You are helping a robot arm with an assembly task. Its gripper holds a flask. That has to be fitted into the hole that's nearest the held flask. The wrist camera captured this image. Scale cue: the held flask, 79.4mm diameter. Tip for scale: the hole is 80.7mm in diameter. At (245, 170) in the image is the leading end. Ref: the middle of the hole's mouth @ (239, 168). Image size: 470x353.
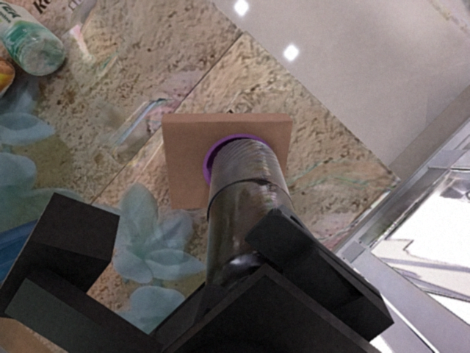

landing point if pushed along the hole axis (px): (244, 167)
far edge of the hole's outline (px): (247, 193)

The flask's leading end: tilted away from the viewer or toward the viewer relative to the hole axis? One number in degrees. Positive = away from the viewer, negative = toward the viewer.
6

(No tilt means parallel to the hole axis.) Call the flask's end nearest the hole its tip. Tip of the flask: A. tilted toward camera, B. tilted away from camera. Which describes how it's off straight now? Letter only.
B

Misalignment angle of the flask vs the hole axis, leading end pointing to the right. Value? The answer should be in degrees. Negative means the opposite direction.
5
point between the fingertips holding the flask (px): (255, 243)
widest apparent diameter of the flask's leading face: 66 px
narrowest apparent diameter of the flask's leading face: 59 px
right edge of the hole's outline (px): (271, 158)
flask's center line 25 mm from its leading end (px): (246, 180)
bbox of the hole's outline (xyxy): [206, 137, 272, 195]
